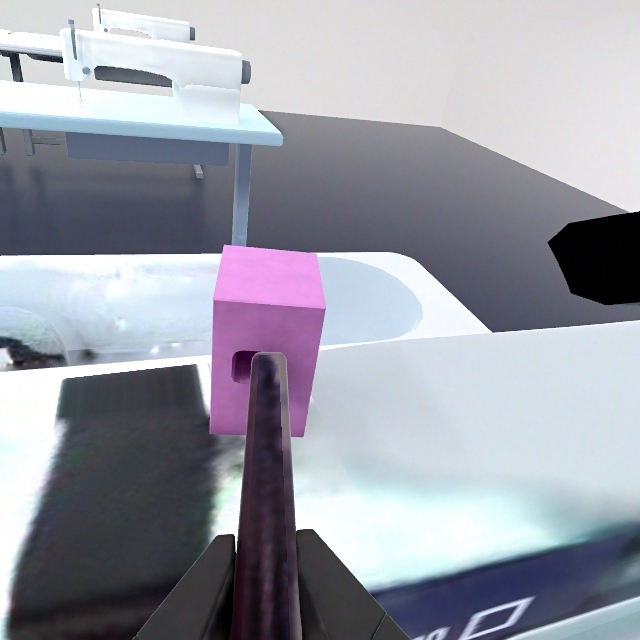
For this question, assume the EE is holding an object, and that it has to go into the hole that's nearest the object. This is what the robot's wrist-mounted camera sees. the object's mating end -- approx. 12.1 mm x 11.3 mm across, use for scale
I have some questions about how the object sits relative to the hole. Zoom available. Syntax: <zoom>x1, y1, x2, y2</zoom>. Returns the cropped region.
<zoom>140, 290, 350, 500</zoom>
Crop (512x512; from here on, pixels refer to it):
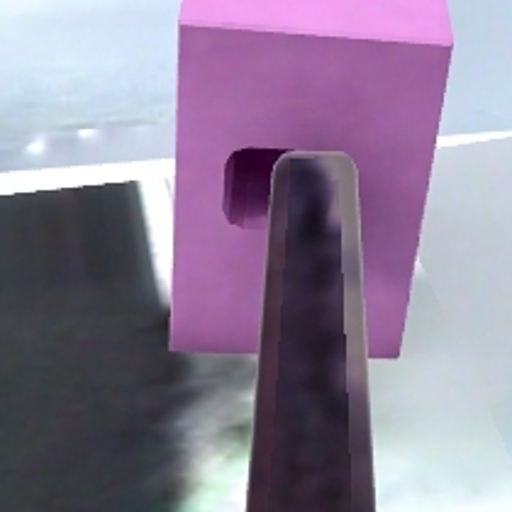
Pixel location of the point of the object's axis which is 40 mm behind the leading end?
x=311, y=449
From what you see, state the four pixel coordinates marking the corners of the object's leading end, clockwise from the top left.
x=274, y=145, x=354, y=145, x=354, y=198, x=277, y=199
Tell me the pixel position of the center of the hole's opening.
x=278, y=190
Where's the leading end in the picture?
x=315, y=172
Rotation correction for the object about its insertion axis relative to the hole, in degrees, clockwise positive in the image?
+6
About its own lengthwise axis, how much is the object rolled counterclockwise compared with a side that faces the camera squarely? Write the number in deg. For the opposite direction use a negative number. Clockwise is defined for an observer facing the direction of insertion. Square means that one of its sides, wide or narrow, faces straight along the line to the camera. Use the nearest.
1
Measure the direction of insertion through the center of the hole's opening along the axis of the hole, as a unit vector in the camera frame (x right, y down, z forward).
[-0.08, -0.54, 0.84]
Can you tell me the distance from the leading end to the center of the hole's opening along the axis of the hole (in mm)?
7.0 mm
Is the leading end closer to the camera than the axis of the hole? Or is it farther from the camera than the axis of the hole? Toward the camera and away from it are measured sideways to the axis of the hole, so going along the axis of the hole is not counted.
Closer
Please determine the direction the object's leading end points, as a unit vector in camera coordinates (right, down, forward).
[-0.07, -0.68, 0.73]
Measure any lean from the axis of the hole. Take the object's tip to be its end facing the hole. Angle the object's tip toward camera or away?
away
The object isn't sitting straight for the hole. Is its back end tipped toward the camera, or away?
Away
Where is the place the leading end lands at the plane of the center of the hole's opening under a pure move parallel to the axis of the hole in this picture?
x=315, y=141
